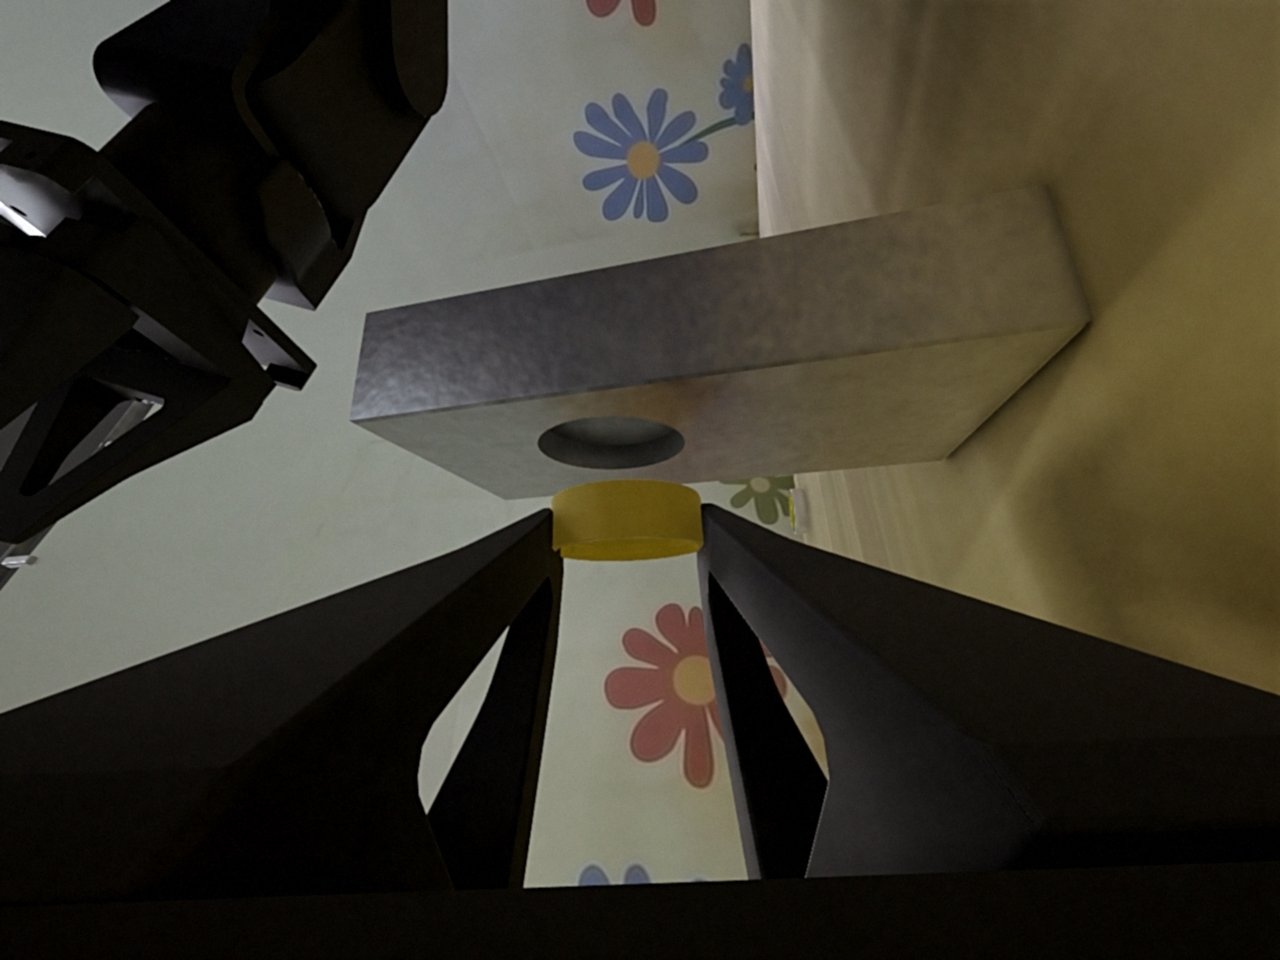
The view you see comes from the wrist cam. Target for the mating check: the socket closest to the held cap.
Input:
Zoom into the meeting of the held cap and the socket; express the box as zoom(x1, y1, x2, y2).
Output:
zoom(460, 300, 780, 620)
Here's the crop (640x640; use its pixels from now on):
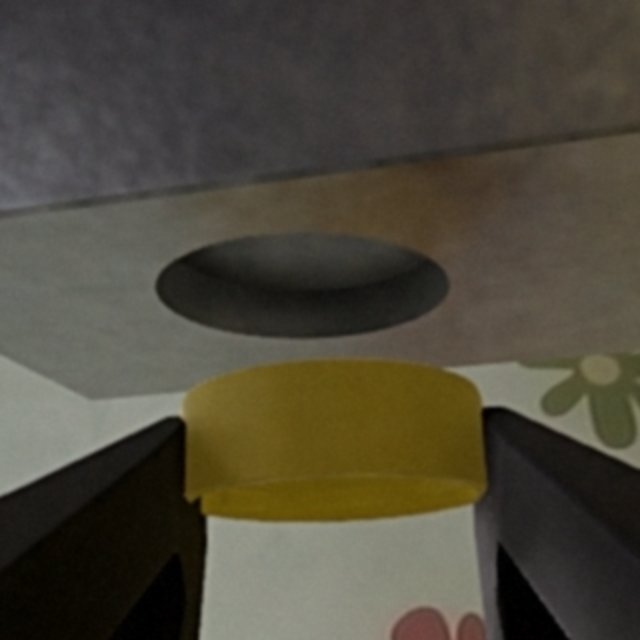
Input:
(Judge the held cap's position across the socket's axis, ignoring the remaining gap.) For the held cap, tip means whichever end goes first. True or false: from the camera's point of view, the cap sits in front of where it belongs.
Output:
True
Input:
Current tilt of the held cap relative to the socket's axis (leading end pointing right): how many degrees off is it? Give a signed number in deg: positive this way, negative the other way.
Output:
-0.8
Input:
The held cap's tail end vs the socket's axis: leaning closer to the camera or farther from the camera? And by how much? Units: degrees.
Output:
0.3° farther
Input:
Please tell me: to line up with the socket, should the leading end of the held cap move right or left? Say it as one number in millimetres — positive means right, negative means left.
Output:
-3
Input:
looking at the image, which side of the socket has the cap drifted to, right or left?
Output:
right
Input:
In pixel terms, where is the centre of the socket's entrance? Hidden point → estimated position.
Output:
(303, 293)
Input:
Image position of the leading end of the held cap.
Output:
(331, 397)
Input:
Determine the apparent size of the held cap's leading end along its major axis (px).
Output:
302
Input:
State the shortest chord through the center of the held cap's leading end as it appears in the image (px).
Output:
77
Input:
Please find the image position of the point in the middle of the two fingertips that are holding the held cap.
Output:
(338, 469)
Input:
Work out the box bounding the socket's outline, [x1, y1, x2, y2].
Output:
[154, 232, 449, 338]
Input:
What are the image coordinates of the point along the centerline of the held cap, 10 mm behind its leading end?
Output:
(334, 499)
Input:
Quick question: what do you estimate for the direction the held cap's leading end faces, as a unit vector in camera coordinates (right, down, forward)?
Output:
[-0.04, -0.96, 0.29]
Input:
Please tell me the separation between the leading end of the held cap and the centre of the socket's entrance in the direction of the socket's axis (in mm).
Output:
12
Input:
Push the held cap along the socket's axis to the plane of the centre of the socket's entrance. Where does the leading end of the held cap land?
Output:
(329, 286)
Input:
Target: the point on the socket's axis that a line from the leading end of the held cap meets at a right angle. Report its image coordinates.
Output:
(304, 403)
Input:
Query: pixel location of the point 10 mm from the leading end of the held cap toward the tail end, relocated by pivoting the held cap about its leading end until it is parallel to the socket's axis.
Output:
(333, 499)
